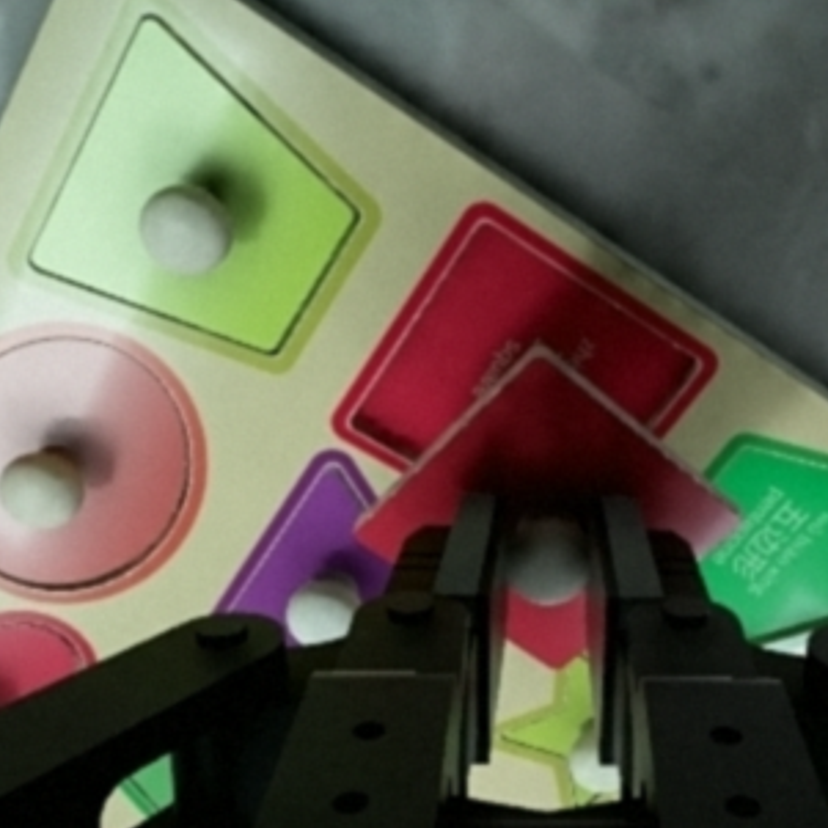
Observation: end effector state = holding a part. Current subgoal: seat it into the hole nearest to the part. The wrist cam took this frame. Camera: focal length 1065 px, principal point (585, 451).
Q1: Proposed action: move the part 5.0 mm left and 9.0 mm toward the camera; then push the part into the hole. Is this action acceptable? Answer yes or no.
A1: No. Tilt the part's rear end 5° toward the camera, pivoting on its leading end. Turn it 9° counterclockwise, as seen from its rear end. Then make that move, and push it straight in.
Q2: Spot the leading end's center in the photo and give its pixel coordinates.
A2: (548, 516)
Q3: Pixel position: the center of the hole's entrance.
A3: (522, 394)
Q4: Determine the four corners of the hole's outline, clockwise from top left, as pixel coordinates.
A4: (482, 216), (703, 363), (557, 546), (345, 425)
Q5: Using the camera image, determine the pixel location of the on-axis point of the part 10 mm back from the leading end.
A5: (548, 557)
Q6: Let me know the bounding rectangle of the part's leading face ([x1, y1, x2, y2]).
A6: [352, 340, 745, 659]
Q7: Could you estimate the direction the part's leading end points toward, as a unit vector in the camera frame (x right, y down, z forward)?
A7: [-0.02, -0.54, 0.84]
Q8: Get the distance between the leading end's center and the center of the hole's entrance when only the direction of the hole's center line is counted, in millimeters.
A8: 24.1
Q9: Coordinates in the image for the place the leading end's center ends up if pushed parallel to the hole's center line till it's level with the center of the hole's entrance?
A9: (550, 443)
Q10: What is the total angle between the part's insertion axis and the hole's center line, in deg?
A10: 5
